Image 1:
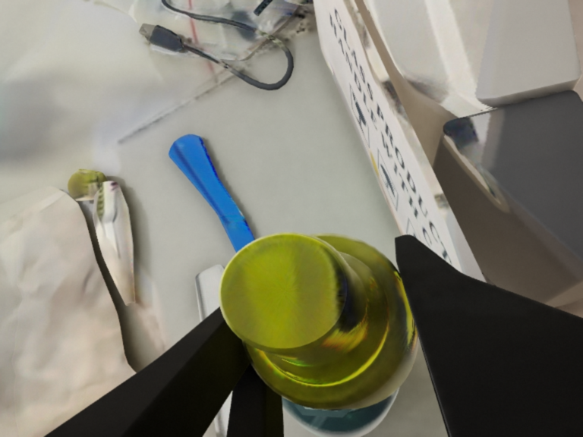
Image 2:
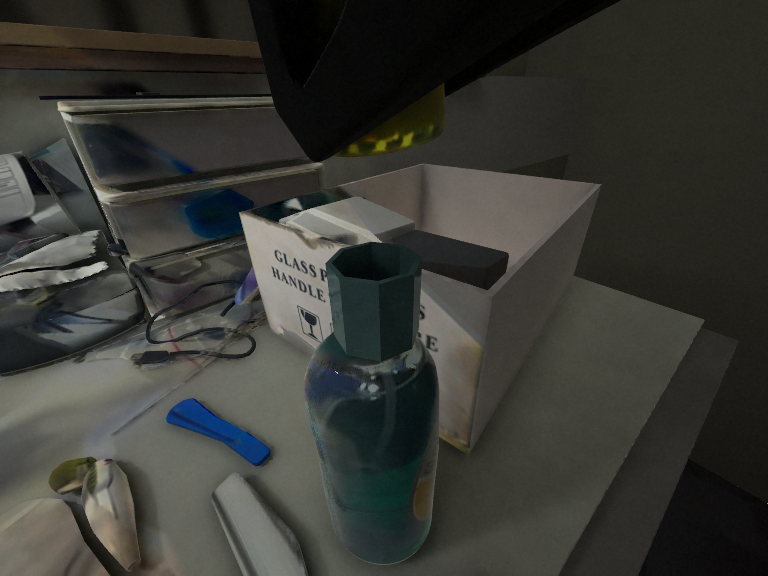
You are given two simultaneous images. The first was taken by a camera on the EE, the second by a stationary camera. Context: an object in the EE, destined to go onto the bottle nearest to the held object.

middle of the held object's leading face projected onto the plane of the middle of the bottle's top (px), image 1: [346, 345]
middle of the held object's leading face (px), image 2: [379, 139]
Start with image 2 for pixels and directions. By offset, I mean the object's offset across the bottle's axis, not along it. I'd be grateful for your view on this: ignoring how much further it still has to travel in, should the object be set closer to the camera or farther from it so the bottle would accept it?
closer
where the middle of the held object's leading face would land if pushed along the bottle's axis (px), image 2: [382, 248]
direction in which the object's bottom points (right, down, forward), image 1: [0.24, 0.27, 0.93]
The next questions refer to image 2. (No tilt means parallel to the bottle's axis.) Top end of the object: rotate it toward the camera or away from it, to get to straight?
Away
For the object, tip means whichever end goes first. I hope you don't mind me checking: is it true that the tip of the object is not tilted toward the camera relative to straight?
Yes
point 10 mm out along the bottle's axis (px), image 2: [373, 220]
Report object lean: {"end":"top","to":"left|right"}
{"end":"top","to":"left"}
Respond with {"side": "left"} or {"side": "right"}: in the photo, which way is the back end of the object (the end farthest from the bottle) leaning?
{"side": "left"}
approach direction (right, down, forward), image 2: [0.02, 0.86, 0.51]
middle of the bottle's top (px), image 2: [374, 260]
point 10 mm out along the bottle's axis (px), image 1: [322, 364]
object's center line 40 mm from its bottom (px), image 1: [298, 302]
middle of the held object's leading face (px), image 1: [344, 332]
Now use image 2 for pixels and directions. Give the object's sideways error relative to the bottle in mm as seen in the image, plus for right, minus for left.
+2.0 mm
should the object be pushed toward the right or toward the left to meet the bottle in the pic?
toward the left
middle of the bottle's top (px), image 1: [325, 367]
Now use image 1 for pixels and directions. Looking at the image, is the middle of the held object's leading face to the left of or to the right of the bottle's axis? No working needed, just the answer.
right
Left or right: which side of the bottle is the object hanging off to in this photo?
right
